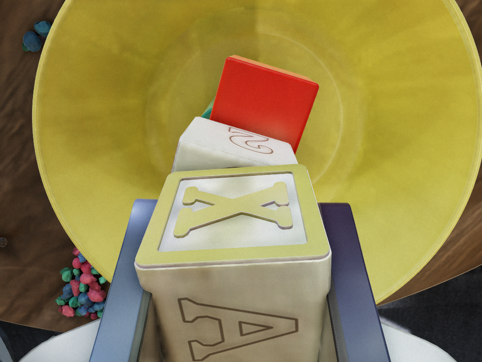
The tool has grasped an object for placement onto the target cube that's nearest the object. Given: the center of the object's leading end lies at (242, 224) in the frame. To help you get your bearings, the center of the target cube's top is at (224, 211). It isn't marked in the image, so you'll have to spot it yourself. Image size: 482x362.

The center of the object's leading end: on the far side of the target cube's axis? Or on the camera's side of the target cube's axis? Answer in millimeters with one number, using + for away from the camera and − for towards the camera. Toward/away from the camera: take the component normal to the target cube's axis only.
0.1

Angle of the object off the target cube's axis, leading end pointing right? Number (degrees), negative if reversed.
-1

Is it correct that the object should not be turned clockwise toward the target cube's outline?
No

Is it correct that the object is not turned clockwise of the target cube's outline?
Yes

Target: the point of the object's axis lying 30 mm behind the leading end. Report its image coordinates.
(240, 333)

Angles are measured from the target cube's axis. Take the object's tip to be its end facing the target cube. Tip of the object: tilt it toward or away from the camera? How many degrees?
Away, 10°

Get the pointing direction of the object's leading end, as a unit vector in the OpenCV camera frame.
[0.02, -0.50, 0.87]

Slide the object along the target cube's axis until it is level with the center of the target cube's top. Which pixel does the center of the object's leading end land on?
(243, 213)

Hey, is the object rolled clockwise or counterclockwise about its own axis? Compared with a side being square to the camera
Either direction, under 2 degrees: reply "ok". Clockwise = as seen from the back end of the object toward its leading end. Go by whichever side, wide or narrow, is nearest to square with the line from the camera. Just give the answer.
counterclockwise

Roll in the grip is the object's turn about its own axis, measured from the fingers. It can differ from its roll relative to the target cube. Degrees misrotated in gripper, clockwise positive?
-6°

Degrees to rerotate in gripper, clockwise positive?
+6°

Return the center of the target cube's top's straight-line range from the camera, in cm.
9.4 cm

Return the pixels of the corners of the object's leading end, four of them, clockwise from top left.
(168, 171), (305, 161), (306, 269), (190, 276)
